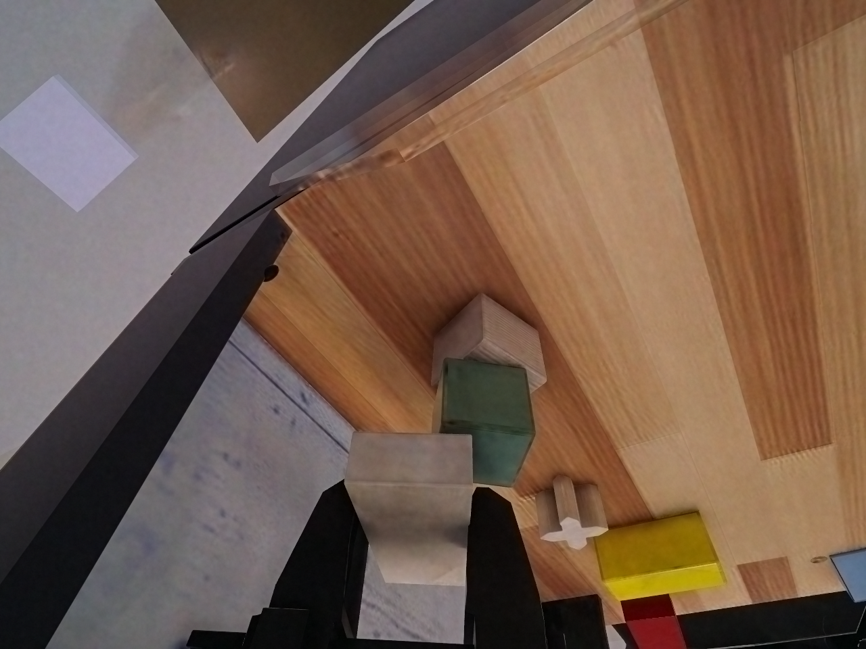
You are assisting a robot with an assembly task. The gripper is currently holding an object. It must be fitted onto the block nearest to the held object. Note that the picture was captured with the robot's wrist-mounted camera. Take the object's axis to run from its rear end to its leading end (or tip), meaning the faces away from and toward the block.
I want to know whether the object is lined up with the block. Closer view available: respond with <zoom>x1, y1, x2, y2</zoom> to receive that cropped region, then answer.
<zoom>310, 320, 620, 630</zoom>
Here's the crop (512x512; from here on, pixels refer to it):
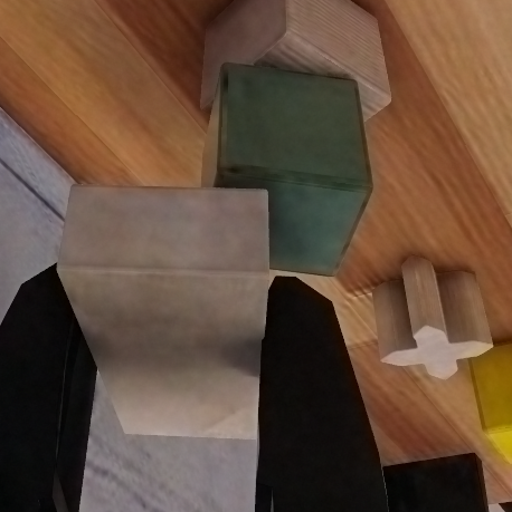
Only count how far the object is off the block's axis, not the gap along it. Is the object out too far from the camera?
Yes
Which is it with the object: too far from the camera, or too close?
Too far from the camera, 12 mm.
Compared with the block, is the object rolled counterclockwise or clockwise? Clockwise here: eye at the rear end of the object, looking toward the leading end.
Counterclockwise
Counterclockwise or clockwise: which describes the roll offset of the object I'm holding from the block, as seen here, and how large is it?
Counterclockwise, 9°.
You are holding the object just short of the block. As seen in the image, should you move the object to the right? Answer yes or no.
Yes
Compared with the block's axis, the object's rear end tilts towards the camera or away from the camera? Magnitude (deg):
10 degrees away
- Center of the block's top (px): (280, 228)
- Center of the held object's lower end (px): (183, 299)
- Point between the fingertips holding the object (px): (179, 303)
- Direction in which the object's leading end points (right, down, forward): [0.05, -0.75, 0.66]
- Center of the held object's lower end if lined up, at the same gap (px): (281, 267)
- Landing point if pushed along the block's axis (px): (186, 260)
